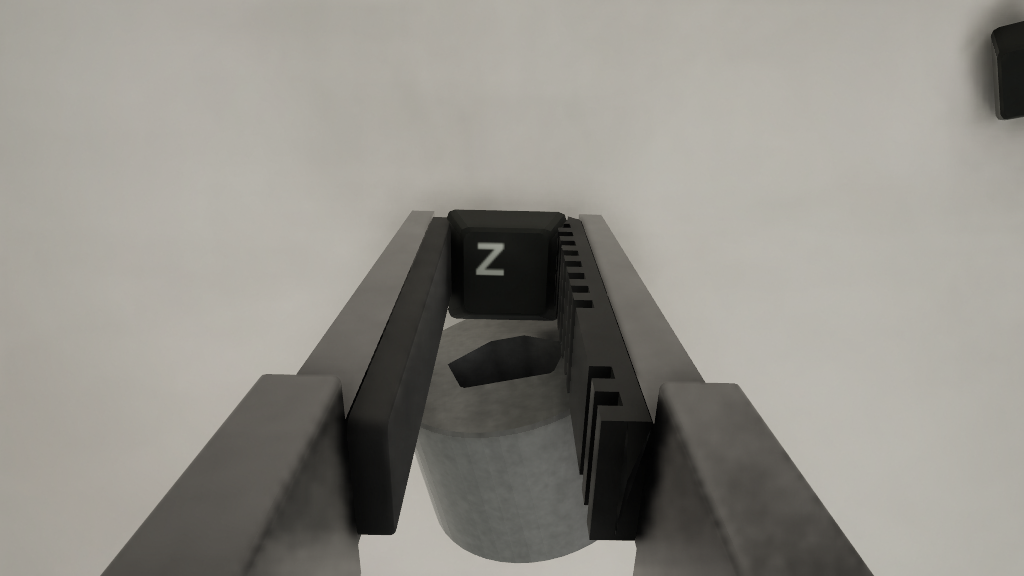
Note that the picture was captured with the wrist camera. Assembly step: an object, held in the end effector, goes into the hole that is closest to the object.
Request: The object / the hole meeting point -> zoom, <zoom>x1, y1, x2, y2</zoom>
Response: <zoom>360, 180, 640, 460</zoom>
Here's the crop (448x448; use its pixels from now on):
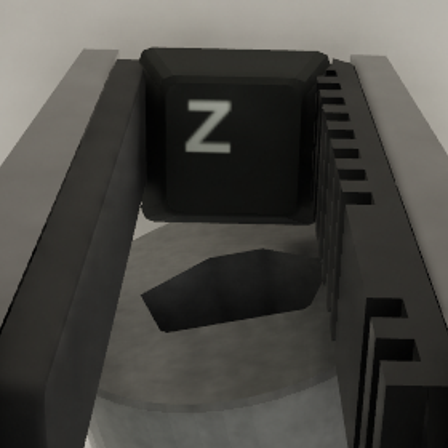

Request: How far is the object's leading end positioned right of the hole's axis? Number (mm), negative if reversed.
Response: 0.9

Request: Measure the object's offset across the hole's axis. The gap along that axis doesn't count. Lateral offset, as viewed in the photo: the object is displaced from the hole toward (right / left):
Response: Right

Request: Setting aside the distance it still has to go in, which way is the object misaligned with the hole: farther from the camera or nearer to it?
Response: Farther

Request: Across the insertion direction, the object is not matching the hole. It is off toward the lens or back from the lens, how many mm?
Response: Back from the lens, 6.3 mm.

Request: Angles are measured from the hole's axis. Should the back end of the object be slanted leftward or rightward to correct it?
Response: It should be slanted leftward.

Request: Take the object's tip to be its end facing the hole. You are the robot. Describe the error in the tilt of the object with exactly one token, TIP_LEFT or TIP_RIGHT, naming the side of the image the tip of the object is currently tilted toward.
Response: TIP_LEFT

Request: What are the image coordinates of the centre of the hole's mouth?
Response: (235, 285)

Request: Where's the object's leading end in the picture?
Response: (231, 229)

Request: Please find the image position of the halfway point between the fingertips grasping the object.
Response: (233, 114)

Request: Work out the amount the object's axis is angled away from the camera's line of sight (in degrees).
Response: 64.0°

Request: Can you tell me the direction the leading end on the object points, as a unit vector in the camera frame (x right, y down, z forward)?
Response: [-0.02, 0.92, 0.39]

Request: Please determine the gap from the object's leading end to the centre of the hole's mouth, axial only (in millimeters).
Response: 2.8 mm

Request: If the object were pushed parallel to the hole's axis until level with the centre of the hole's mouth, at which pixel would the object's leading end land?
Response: (236, 252)
